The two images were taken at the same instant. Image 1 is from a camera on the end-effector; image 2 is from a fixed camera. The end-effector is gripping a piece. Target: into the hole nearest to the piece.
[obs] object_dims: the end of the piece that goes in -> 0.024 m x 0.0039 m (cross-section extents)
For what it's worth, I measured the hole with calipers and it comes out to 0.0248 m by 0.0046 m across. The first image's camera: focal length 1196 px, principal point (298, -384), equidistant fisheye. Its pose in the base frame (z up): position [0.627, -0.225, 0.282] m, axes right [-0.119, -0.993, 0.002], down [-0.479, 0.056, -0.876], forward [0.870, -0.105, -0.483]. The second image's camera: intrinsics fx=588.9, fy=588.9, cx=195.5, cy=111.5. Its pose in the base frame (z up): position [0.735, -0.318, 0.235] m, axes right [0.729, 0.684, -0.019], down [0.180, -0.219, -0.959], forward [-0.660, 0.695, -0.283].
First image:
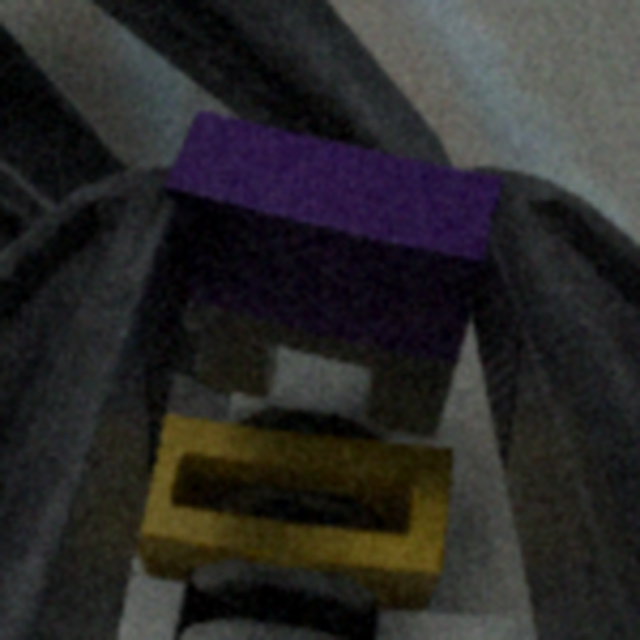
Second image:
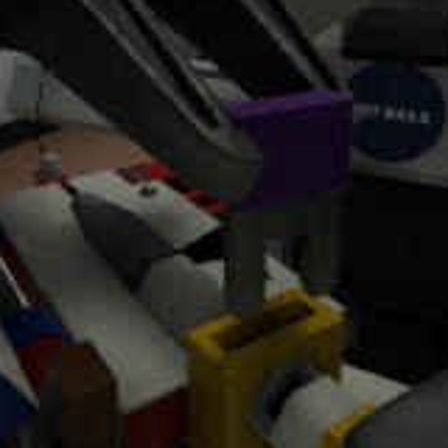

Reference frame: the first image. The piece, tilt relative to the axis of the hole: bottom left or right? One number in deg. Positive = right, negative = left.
-1
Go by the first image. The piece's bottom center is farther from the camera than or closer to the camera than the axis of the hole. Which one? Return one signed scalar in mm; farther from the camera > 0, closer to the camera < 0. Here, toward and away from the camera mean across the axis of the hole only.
6.9
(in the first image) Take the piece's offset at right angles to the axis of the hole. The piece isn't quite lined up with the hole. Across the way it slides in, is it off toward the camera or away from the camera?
away
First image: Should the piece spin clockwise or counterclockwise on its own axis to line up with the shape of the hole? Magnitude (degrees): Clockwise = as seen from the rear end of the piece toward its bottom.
8° counterclockwise
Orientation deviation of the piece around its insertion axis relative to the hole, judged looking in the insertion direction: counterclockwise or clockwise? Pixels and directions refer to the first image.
clockwise
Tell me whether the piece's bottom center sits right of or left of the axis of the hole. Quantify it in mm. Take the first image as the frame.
2.5 mm right
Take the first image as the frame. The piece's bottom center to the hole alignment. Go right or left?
left
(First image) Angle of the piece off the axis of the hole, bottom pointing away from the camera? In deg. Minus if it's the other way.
0
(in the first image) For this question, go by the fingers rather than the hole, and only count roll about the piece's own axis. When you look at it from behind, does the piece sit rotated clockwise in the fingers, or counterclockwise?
clockwise
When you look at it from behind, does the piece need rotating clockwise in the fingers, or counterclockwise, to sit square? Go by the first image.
counterclockwise
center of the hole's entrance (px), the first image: (293, 496)
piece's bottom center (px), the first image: (319, 406)
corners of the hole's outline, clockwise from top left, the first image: (181, 452), (416, 482), (410, 535), (169, 504)
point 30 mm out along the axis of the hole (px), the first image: (292, 386)
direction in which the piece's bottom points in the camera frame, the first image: [-0.01, 0.88, 0.48]
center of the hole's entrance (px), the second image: (265, 323)
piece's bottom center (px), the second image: (281, 305)
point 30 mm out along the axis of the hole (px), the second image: (267, 196)
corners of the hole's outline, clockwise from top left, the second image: (209, 336), (299, 298), (318, 312), (226, 353)
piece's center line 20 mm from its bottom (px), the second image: (283, 215)
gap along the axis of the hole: 9.4 mm
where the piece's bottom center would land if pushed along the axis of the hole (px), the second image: (280, 345)
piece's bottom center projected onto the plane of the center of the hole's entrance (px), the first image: (318, 439)
